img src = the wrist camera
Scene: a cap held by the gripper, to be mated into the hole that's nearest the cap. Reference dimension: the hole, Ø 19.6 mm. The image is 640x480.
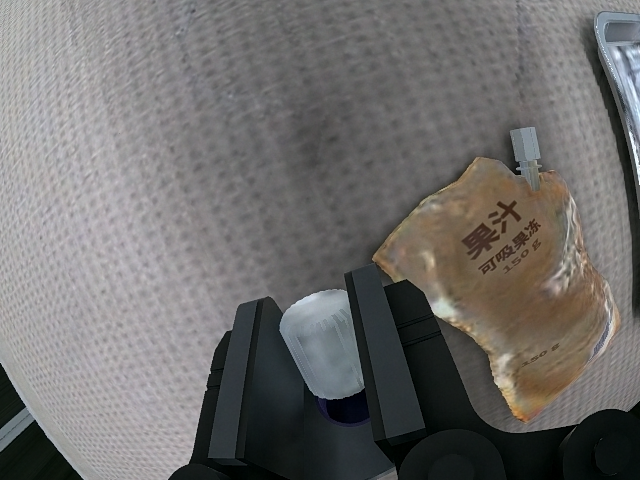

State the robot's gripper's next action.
Tilt the cap's tail end 31 degrees toward the viewer, pivoting on its leading end. Then slide it straight in.
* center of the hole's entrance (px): [350, 392]
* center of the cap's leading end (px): [344, 374]
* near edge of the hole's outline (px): [363, 420]
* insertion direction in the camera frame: [0.22, 0.71, 0.67]
